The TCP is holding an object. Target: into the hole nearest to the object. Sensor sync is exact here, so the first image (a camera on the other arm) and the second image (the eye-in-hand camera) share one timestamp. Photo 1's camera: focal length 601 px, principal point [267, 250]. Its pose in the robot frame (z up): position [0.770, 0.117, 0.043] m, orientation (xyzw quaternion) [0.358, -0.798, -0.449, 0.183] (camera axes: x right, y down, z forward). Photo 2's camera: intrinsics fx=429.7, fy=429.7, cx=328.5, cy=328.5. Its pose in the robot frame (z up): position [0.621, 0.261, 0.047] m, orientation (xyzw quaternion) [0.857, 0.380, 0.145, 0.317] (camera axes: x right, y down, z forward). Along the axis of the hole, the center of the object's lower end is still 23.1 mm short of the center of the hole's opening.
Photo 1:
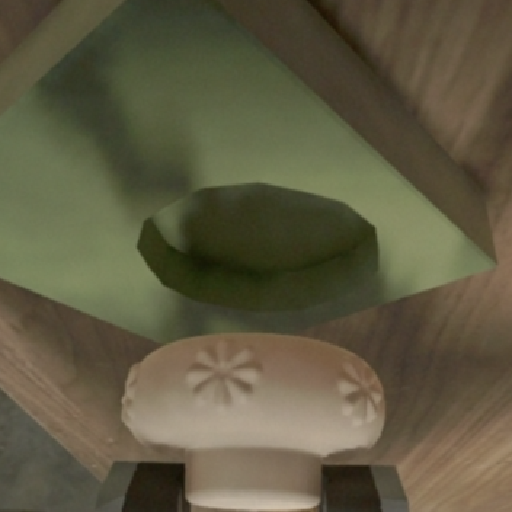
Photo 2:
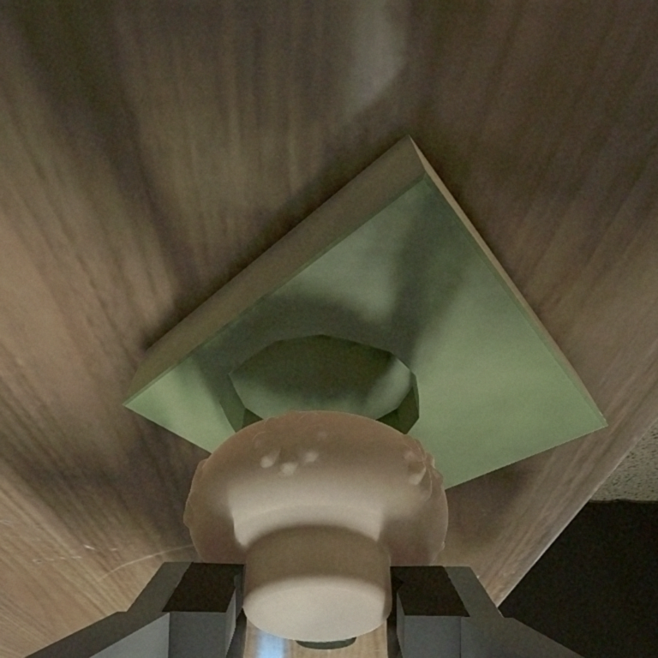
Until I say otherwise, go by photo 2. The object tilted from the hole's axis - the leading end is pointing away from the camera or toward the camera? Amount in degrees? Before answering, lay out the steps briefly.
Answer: If it were straight, the object would be seen about 60° from end-on
It's seen about 56° from end-on
Its back end leans 60 - 56 = 4° toward the camera, so its leading end points away from the camera
So: 4 degrees away
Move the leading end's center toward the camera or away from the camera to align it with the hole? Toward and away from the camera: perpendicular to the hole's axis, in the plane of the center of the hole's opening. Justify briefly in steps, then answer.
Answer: Photo 2: leading end at [319, 478], hole at [321, 409]
Photo 1: leading end at [257, 365], hole at [259, 258]
Let g be the gap along the axis, d the offset away from photo 2's camera, and s the offset to the right in photo 2
s ≈ -0.3 mm
In photo 2 it looks 14.9 mm out along the axis: 0.78 g + 0.62 d = 14.9
In photo 1 it looks 22.5 mm out along the axis: 0.86 g - 0.52 d + 0.01 s = 22.5
Solving: g = 23.1 mm, d = -5.0 mm
So: Away
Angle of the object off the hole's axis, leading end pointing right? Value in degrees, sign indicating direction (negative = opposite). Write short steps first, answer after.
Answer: Leading end at [319, 478]
20 mm back along its center line: [318, 572]
If it were straight, that would be at [318, 576]
The difference has a component of 0.3 px left
At about 5.4 px/mm, that's 0.3 / 5.4 = 0.1 mm
Its back end leans asin(0.1 / 20) = 0° that way
So: 0
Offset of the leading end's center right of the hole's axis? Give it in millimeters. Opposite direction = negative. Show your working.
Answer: Leading end at [319, 478], hole at [321, 409]
Gap along the axis ≈ 23.1 mm
Pushed straight in, it lands at [320, 397]
Its miss has a component of 1.1 px left
Scale that way ≈ 3.76 px/mm
Offset = 1.1 / 3.76 = 0.3 mm
So: -0.3
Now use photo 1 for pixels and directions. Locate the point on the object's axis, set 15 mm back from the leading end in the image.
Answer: [254, 439]
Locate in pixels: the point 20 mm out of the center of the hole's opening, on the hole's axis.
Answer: [256, 341]
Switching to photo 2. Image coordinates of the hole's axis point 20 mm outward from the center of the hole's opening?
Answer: [320, 477]
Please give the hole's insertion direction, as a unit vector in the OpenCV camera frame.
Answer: [-0.01, -0.65, 0.76]
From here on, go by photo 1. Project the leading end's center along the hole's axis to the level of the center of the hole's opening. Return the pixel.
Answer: [261, 270]
